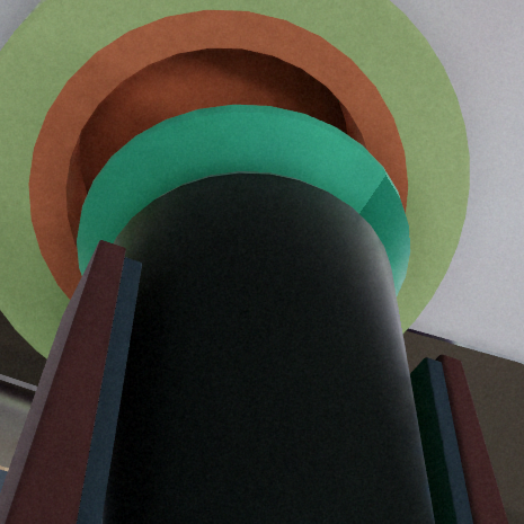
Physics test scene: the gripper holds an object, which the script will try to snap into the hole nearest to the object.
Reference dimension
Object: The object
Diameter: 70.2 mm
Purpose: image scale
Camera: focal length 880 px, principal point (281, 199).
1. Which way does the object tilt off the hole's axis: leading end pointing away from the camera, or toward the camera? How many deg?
13 deg toward

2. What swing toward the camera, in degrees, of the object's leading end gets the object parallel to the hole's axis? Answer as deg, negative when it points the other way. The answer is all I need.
-13

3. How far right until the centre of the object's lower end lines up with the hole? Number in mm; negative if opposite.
-2.9

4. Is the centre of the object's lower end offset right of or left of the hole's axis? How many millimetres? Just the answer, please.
2.9 mm right

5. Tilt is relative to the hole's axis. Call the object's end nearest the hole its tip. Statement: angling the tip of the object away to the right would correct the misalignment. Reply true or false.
false

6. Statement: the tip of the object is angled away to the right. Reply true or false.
true

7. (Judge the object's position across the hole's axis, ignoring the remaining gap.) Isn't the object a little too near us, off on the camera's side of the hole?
No
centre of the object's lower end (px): (244, 250)
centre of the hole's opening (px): (223, 202)
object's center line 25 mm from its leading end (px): (246, 333)
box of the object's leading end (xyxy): [79, 104, 406, 367]
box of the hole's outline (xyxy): [66, 48, 373, 337]
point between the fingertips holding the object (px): (266, 330)
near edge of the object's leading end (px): (216, 105)
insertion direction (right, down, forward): [-0.12, -0.37, 0.92]
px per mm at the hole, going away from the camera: 4.1
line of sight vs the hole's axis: 22 deg
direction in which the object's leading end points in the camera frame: [-0.05, -0.57, 0.82]
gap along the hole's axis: 17.5 mm
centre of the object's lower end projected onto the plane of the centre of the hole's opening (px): (238, 218)
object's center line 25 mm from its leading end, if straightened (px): (255, 307)
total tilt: 14 deg
